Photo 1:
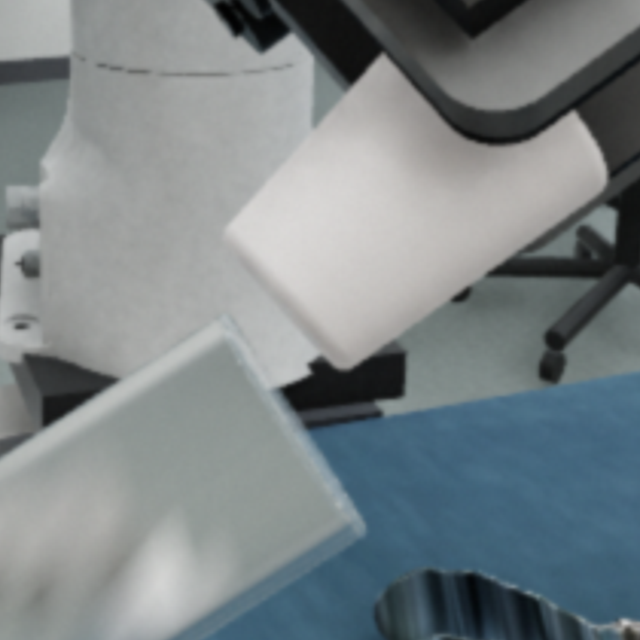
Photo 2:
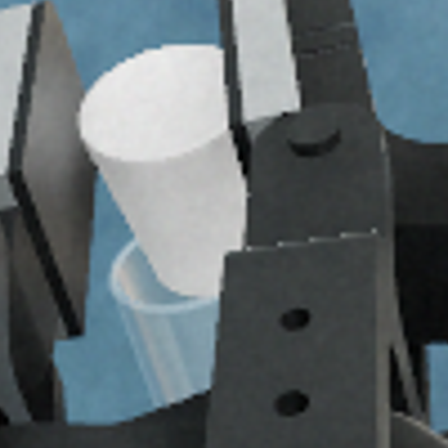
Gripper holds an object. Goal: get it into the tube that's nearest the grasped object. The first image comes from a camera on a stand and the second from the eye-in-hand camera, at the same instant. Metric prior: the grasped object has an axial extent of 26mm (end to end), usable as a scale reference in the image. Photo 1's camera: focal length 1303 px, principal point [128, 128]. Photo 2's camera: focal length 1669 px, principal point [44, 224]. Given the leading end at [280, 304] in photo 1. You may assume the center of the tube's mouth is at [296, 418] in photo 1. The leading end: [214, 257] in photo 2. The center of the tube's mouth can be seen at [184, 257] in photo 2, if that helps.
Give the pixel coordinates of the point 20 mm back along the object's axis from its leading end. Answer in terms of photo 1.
[460, 143]

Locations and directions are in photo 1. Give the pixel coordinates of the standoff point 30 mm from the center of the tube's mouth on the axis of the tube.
[601, 222]

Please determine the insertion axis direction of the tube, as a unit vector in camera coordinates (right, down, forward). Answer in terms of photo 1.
[-0.84, 0.54, 0.01]

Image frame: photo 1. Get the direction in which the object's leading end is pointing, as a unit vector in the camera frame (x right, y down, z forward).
[-0.75, 0.66, -0.05]

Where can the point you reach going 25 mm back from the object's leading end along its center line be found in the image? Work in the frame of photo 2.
[165, 106]

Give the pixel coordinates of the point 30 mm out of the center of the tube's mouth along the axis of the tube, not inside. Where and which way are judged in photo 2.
[119, 62]

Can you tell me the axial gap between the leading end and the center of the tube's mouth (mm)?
4.0 mm

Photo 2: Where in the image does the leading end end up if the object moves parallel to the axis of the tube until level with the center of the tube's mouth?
[223, 282]

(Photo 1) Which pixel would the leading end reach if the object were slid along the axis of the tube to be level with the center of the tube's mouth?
[239, 331]

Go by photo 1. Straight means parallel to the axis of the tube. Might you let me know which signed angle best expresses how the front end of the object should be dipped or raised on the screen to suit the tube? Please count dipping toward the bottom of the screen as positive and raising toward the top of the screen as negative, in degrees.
-9°

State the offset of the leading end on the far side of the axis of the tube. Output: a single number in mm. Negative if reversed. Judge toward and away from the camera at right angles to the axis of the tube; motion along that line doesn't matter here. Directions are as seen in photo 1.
-2.7
